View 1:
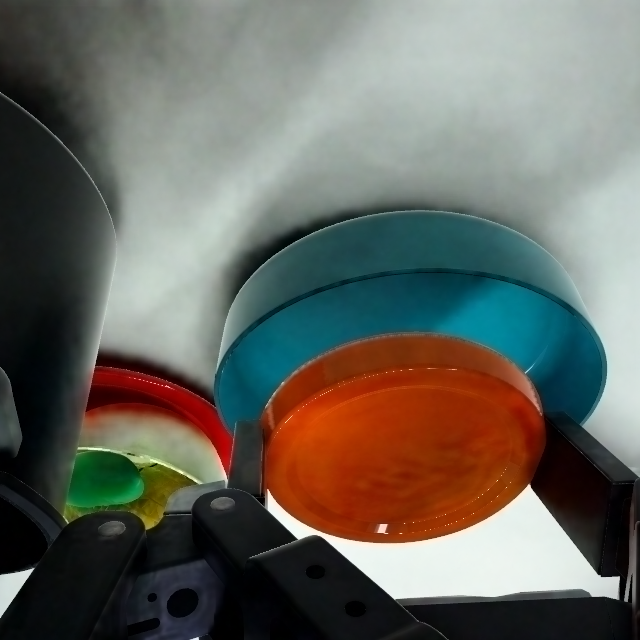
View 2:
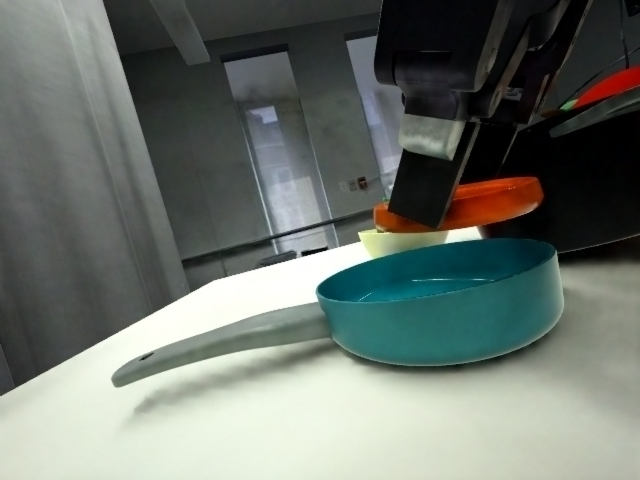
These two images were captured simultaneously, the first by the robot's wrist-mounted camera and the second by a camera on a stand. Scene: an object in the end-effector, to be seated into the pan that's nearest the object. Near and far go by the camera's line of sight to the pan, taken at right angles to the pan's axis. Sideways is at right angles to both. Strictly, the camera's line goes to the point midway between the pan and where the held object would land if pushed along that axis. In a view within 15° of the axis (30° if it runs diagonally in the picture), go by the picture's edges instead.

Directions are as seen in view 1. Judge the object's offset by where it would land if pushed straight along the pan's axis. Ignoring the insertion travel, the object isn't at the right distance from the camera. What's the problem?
It's too close to the camera.
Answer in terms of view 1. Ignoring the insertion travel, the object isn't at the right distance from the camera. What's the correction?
Move it farther from the camera.
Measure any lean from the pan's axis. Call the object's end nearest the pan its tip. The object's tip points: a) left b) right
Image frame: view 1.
a
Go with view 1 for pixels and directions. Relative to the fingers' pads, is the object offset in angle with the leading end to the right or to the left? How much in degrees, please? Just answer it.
0°
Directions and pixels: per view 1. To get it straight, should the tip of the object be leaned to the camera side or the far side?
Lean it 6° to the camera side.
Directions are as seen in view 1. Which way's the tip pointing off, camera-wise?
Away from the camera.
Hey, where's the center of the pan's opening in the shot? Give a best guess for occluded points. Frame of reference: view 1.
[405, 404]
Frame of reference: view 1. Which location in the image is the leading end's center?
[396, 431]
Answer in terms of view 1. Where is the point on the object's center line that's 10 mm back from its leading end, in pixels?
[402, 464]
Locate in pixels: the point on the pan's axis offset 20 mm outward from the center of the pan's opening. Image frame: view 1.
[410, 463]
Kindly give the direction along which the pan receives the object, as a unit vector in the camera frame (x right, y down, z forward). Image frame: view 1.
[0.01, -0.74, 0.67]
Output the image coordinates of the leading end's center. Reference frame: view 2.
[449, 215]
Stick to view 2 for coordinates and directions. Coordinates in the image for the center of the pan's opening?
[417, 264]
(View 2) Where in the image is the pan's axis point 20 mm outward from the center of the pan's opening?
[409, 228]
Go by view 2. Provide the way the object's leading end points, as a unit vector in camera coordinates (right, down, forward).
[0.22, 0.96, 0.17]
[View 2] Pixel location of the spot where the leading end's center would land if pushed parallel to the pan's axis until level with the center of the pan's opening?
[459, 257]
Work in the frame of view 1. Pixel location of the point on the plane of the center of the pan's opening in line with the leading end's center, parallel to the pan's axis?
[390, 363]
